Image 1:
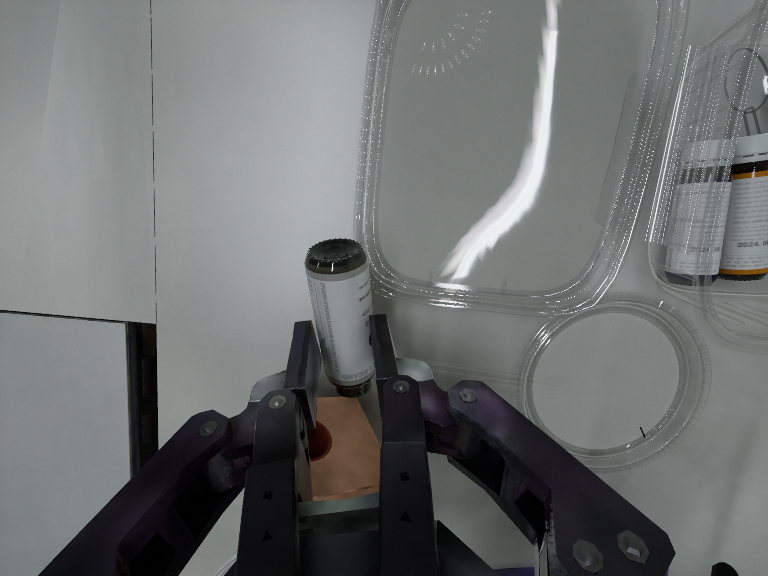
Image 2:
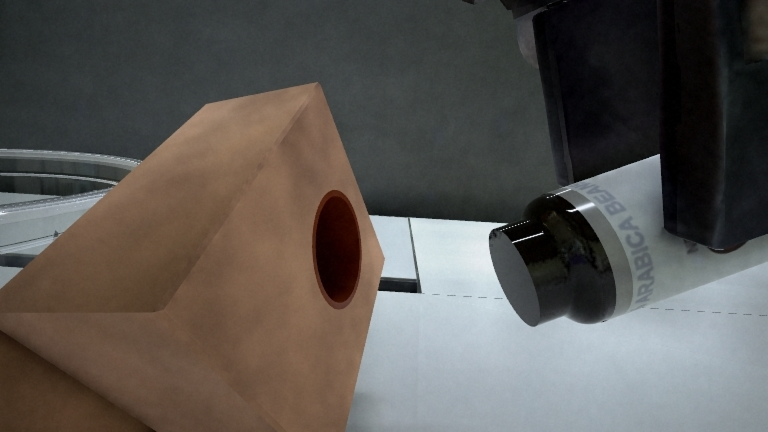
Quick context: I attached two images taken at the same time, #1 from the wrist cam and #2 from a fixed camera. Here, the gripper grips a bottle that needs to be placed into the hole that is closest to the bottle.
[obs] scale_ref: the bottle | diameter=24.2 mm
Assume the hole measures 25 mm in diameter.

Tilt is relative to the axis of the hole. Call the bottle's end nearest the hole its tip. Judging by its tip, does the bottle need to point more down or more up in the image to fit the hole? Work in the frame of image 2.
up

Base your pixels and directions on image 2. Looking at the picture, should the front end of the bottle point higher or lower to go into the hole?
higher

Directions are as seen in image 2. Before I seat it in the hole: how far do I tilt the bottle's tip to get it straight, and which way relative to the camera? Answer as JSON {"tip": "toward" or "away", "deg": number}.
{"tip": "away", "deg": 19}

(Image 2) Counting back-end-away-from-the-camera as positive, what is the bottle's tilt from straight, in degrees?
19 degrees

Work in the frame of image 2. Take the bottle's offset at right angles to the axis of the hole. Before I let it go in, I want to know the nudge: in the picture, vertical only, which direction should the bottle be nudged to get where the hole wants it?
Up

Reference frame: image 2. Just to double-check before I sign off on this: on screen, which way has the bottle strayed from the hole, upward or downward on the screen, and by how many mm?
Downward, 7 mm

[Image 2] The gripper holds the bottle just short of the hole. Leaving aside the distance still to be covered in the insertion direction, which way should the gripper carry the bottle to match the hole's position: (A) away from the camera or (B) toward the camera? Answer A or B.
A
